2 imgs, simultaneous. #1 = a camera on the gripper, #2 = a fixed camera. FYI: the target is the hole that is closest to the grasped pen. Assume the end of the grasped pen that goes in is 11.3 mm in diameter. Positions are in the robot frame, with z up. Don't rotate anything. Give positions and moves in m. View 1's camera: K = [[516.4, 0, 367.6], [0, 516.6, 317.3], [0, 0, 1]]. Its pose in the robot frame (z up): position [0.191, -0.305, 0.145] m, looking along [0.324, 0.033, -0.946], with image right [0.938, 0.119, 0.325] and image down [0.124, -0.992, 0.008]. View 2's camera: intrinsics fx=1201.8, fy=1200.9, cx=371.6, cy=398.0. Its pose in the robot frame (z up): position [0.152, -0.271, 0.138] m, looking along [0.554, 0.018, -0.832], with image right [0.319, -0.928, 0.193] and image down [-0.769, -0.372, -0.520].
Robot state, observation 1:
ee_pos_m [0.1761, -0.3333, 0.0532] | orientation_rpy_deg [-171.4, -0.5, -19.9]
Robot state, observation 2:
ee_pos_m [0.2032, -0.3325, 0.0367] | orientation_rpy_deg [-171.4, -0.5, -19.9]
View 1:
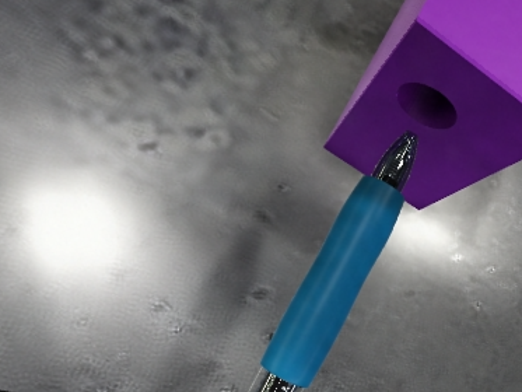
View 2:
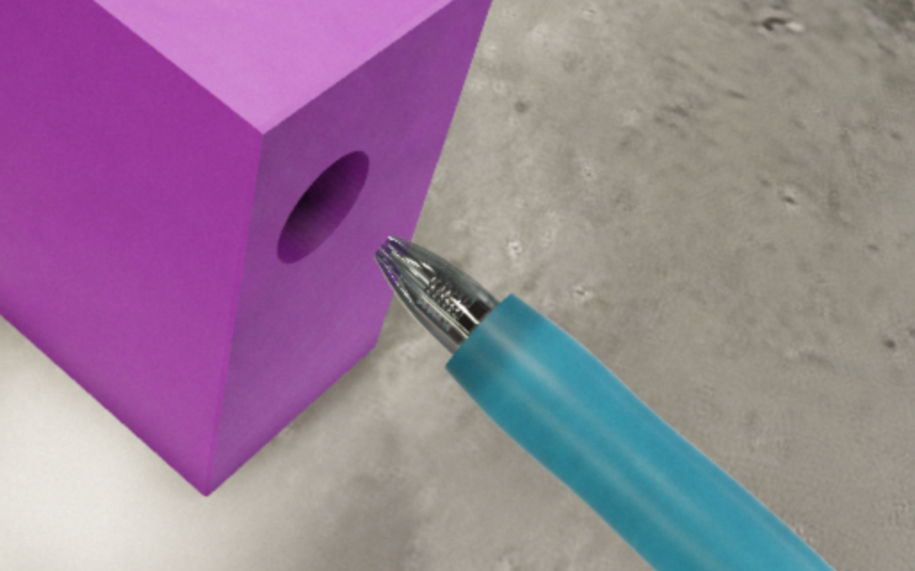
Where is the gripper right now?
[0.2032, -0.3325, 0.0367]
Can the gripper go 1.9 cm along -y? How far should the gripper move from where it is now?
[0.0000, -0.0190, 0.0000]
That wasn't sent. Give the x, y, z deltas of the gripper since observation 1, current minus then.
[0.0271, 0.0008, -0.0165]
